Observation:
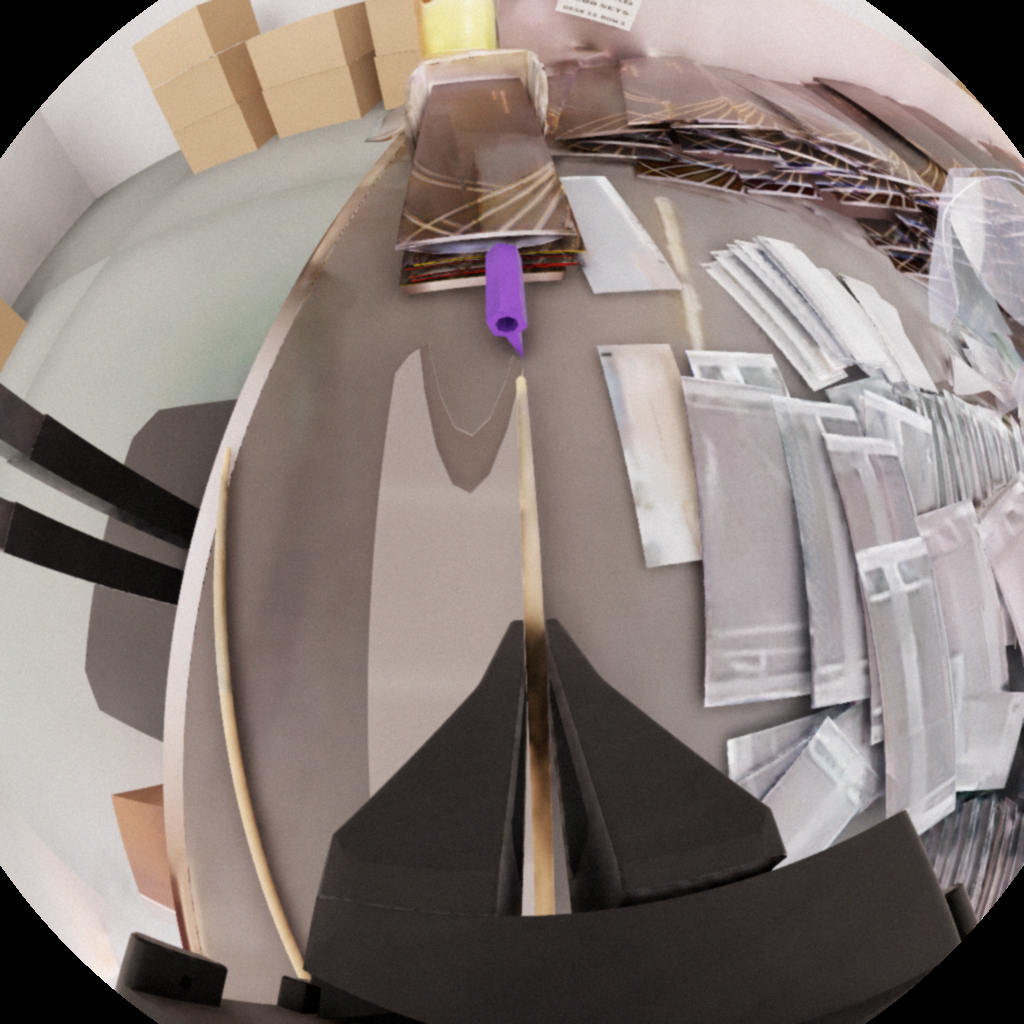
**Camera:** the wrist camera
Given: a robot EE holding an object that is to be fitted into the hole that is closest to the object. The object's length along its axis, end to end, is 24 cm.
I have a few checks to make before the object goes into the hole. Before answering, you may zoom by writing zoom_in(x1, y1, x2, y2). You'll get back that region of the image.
zoom_in(460, 280, 640, 460)
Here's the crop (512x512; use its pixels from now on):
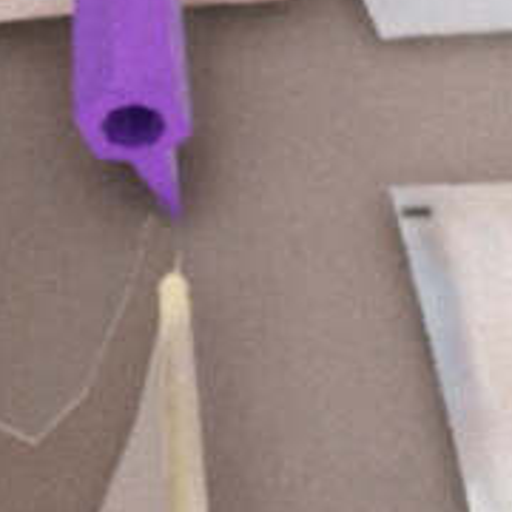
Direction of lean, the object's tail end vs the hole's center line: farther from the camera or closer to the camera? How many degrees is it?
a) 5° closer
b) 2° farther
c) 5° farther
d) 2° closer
a
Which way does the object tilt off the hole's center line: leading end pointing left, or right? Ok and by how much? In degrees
0°
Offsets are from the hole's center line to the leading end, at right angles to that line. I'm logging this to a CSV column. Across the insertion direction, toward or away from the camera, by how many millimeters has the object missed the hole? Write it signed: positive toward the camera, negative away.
-2
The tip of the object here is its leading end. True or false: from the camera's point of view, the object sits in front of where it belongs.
False
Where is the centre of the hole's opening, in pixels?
(133, 127)
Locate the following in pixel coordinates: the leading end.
(173, 278)
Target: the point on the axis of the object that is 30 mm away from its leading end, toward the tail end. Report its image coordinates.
(185, 484)
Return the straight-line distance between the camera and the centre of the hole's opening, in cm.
16.5 cm
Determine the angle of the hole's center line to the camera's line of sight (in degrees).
46°
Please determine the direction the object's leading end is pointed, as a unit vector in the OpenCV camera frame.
[-0.03, -0.91, 0.41]
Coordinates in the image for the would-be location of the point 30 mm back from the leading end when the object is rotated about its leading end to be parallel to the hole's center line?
(186, 496)
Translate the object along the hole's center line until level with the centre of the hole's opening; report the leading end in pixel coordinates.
(163, 133)
